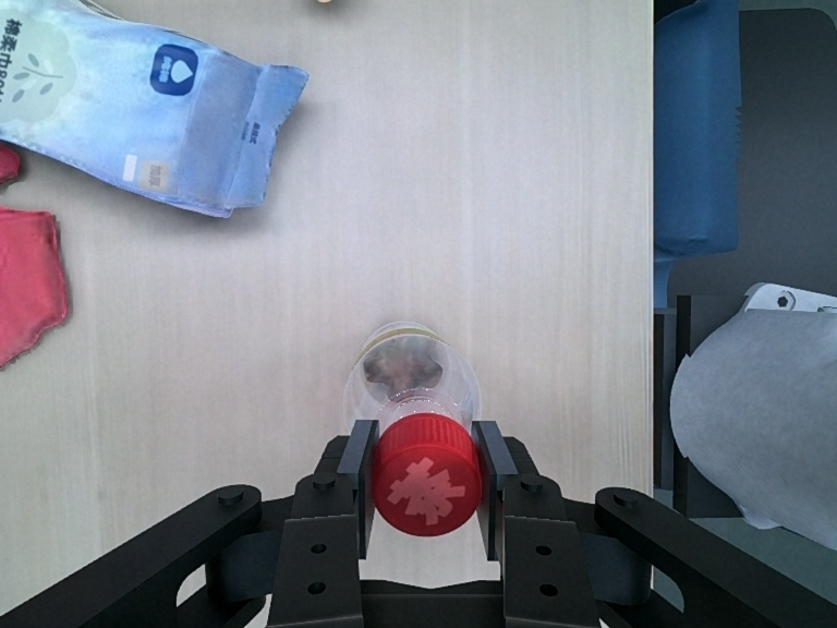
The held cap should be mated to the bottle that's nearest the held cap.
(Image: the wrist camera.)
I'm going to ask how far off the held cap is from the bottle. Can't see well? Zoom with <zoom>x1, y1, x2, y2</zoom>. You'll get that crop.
<zoom>310, 350, 510, 550</zoom>
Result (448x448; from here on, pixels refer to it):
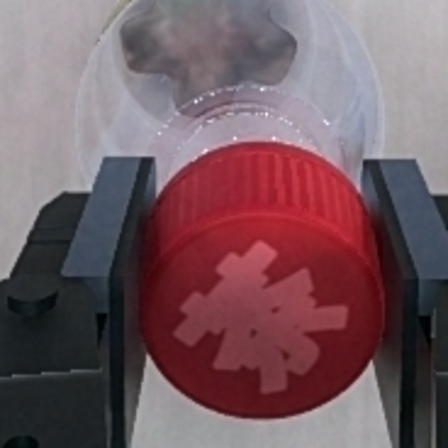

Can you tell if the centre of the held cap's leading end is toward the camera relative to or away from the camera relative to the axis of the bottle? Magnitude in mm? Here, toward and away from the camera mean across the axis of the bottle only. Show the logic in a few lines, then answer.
Leading end at (259, 244), bottle at (253, 223)
Gap along the axis ≈ 11.2 mm
Pushed straight on, it lands at (254, 218)
Its miss has a component of 5.0 px toward the camera
Scale that way ≈ 7.18 px/mm
Offset = 5.0 / 7.18 = 0.7 mm
So: Toward, 0.7 mm

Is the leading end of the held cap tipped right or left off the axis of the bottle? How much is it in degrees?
Right, 6°

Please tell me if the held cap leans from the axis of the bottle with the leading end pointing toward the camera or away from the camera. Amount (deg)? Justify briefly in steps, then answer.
Leading end at (259, 244)
10 mm back along its center line: (260, 290)
If it were straight, that would be at (265, 270)
The difference has a component of 18.8 px away from the camera
At about 8.28 px/mm, that's 18.8 / 8.28 = 2.3 mm
Its tail end leans asin(2.3 / 10) = 13° that way, so its leading end points toward the camera
So: Toward, 13°
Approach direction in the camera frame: [-0.05, -0.03, 1.00]
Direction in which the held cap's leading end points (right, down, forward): [0.00, -0.27, 0.96]
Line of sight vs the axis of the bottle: 17°
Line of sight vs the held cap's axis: 32°
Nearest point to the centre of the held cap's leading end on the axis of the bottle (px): (258, 249)
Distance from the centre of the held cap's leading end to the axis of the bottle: 0.8 mm
